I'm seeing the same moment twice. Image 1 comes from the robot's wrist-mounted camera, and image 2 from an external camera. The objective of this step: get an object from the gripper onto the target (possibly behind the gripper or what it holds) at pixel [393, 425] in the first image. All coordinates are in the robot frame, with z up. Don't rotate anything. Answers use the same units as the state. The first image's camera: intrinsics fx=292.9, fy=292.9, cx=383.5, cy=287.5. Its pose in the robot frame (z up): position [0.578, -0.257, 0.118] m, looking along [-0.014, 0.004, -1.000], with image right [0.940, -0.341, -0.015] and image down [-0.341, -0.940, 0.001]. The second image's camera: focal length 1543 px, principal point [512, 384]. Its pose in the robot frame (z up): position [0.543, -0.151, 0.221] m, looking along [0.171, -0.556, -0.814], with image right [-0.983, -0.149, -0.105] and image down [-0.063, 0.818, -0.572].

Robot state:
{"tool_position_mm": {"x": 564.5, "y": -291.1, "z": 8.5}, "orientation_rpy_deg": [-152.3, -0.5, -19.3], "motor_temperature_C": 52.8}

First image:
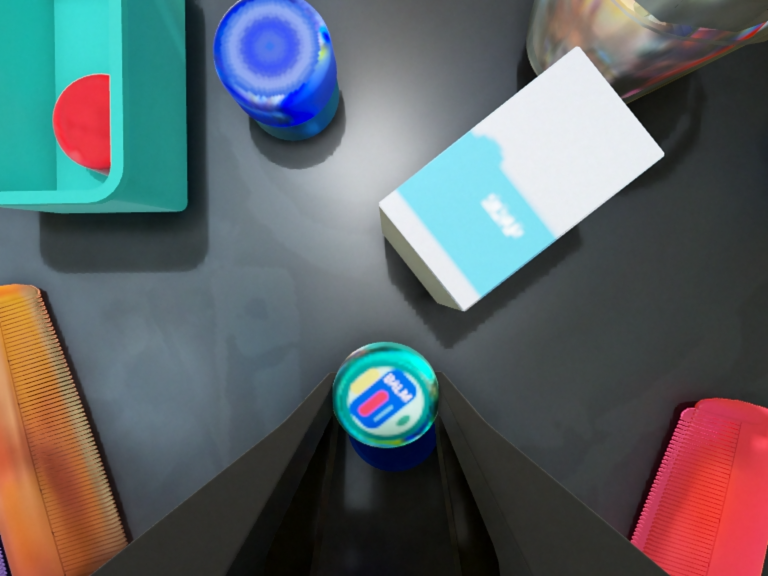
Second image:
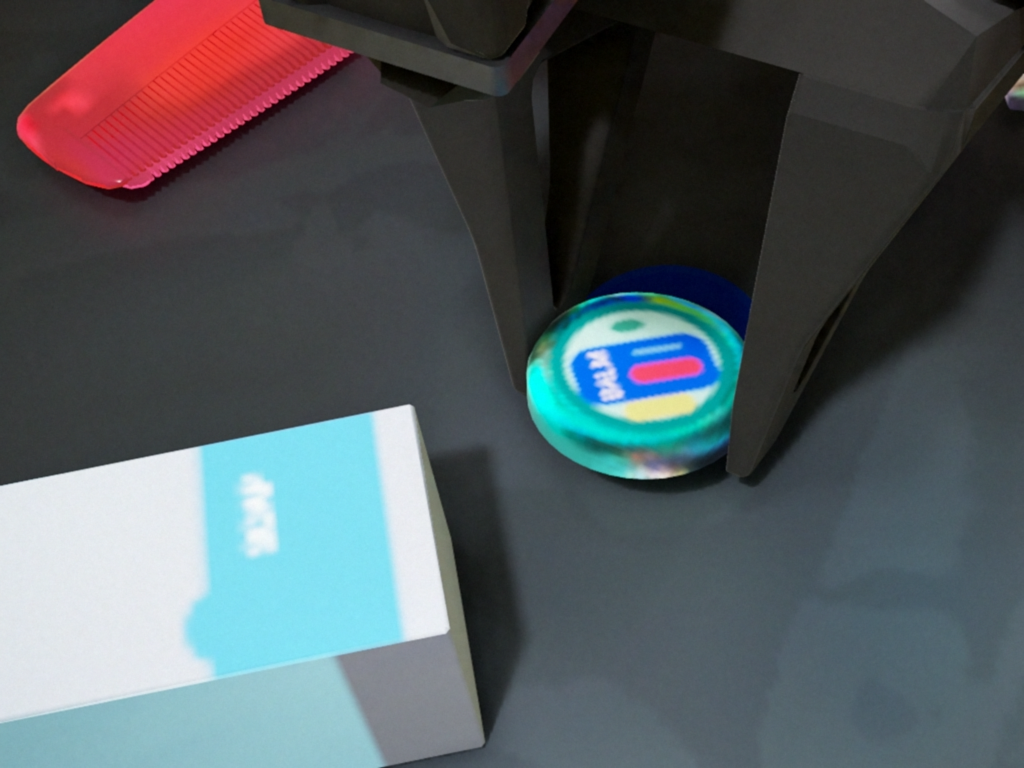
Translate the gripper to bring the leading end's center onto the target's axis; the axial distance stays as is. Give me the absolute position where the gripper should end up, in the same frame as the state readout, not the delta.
{"x": 562.0, "y": -306.4, "z": 8.5}
